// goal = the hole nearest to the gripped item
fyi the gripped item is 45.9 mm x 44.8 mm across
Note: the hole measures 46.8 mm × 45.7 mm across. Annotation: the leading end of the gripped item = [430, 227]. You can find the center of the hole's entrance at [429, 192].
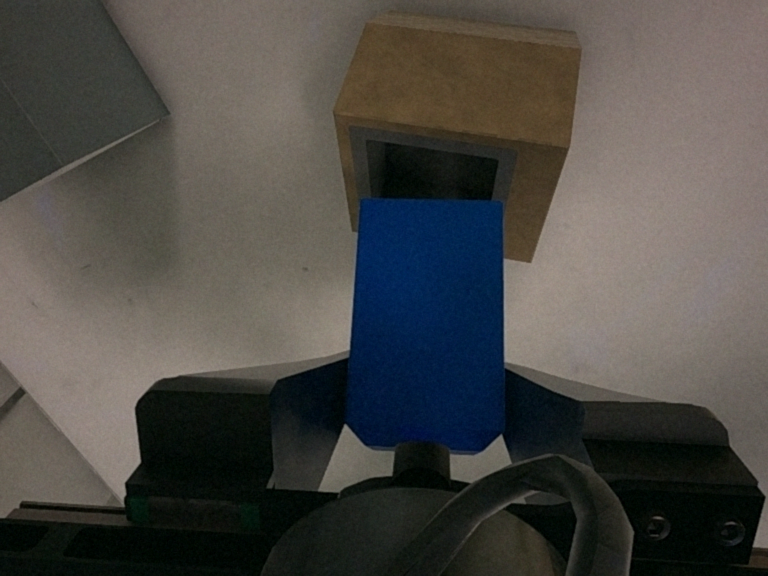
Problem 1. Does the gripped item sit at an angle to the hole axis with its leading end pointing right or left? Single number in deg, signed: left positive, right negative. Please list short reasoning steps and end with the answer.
Leading end at [430, 227]
50 mm back along its center line: [425, 370]
If it were straight, that would be at [398, 358]
The difference has a component of 30.5 px right
At about 3.17 px/mm, that's 30.5 / 3.17 = 9.6 mm
Its tail end leans asin(9.6 / 50) = 11° that way, so its leading end points left
=> +11

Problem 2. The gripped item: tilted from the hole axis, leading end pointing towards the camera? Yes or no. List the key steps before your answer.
If it were straight, the gripped item would be seen about 56° from end-on
It's seen about 67° from end-on
Its tail end leans 67 - 56 = 11° away from the camera, so its leading end points towards the camera
=> yes

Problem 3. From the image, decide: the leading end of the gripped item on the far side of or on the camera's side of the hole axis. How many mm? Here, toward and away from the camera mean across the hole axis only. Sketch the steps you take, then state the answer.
Leading end at [430, 227], hole at [429, 192]
Gap along the axis ≈ 18.7 mm
Pushed straight in, it lands at [440, 186]
Its miss has a component of 8.5 px towards the camera
Scale that way ≈ 1.7 px/mm
Offset = 8.5 / 1.7 = 5.0 mm
=> camera's side, 5.0 mm
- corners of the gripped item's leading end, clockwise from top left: [359, 197], [503, 200], [488, 253], [371, 250]
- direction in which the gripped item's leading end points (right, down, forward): [0.05, -0.95, 0.30]
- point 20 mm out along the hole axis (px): [418, 236]
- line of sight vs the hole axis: 53°
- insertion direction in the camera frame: [0.23, -0.86, 0.46]
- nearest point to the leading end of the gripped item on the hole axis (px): [419, 233]
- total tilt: 15°
